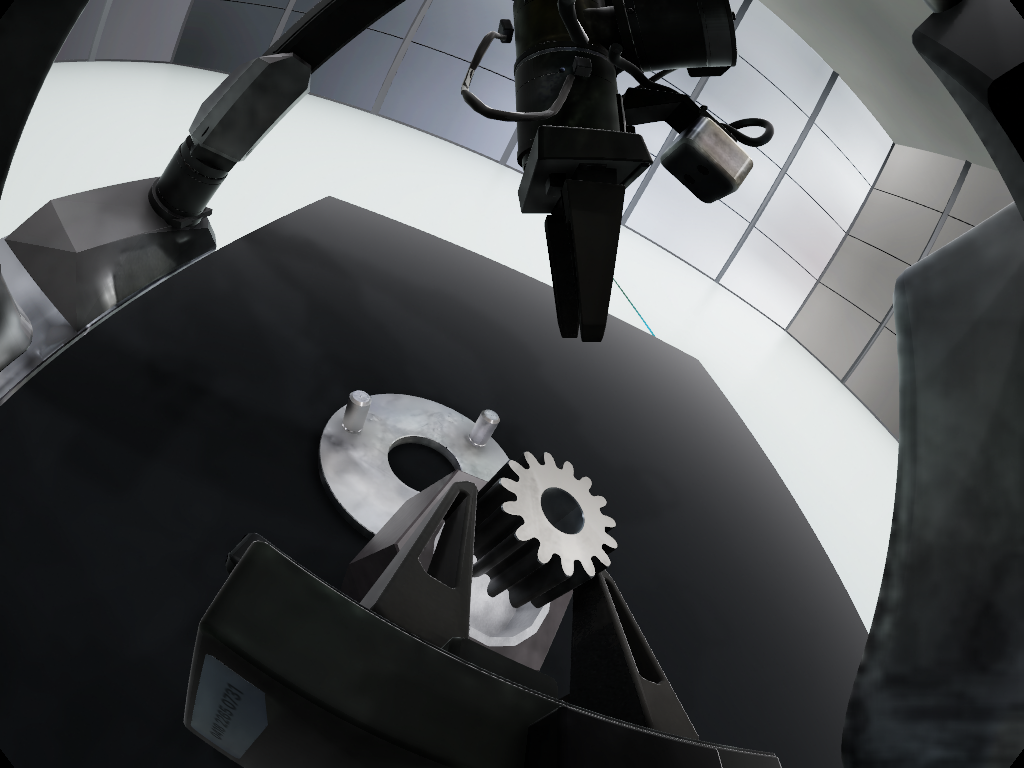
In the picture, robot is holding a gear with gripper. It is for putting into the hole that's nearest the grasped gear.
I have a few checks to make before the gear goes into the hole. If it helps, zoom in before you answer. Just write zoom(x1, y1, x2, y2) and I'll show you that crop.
zoom(370, 420, 640, 690)
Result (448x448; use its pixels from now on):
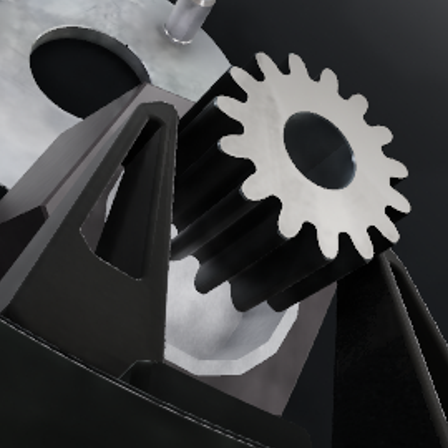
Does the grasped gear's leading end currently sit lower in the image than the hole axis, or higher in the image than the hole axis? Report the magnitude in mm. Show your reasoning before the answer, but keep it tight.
Leading end at (240, 213), hole at (212, 252)
Gap along the axis ≈ 14.2 mm
Pushed straight in, it lands at (195, 228)
Its miss has a component of 28.1 px toward the top of the picture
Scale that way ≈ 4.74 px/mm
Offset = 28.1 / 4.74 = 5.9 mm
Answer: 5.9 mm higher
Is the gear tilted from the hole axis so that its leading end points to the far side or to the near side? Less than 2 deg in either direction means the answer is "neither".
far side
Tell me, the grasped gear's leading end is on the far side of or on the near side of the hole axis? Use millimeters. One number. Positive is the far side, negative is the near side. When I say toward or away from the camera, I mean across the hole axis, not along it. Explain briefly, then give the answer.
Leading end at (240, 213), hole at (212, 252)
Gap along the axis ≈ 14.2 mm
Pushed straight in, it lands at (195, 228)
Its miss has a component of 8.6 px to the near side
Scale that way ≈ 3.67 px/mm
Offset = 8.6 / 3.67 = 2.3 mm
Answer: -2.3
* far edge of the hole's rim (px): (284, 227)
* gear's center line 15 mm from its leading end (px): (285, 178)
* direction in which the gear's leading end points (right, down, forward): [-0.53, 0.66, 0.53]
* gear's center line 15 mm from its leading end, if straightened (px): (295, 193)
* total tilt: 12 deg
